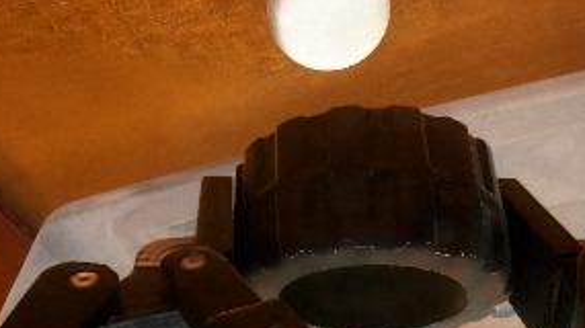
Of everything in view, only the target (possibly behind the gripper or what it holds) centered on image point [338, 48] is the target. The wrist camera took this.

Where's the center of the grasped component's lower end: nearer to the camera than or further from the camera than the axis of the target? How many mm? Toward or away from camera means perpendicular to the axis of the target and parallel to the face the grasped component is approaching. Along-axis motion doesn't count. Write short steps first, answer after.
Leading end at [360, 176], target at [338, 48]
Gap along the axis ≈ 42.6 mm
Pushed straight on, it lands at [331, 59]
Its miss has a component of 8.5 px further from the camera
Scale that way ≈ 2.55 px/mm
Offset = 8.5 / 2.55 = 3.3 mm
Final answer: Further, 3.3 mm
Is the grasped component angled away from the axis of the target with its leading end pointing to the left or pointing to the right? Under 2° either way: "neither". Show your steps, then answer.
Leading end at [360, 176]
30 mm back along its center line: [370, 295]
If it were straight, that would be at [389, 287]
The difference has a component of 20.6 px to the left
At about 4.7 px/mm, that's 20.6 / 4.7 = 4.4 mm
Its tail end leans asin(4.4 / 30) = 8° that way, so its leading end points to the right
Final answer: Right
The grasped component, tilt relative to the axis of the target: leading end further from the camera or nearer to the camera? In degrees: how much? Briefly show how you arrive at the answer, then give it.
If it were straight, the grasped component would be seen about 54° from end-on
It's seen about 59° from end-on
Its tail end leans 59 - 54 = 5° further from the camera, so its leading end points nearer to the camera
Final answer: Nearer, 5°
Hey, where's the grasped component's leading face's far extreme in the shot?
[377, 231]
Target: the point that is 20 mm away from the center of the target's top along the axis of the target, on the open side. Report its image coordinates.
[351, 98]
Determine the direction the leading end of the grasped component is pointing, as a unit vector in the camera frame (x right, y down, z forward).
[0.05, -0.81, 0.59]
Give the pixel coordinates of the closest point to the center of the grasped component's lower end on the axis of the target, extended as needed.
[369, 165]
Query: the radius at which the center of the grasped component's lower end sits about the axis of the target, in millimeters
4.3 mm
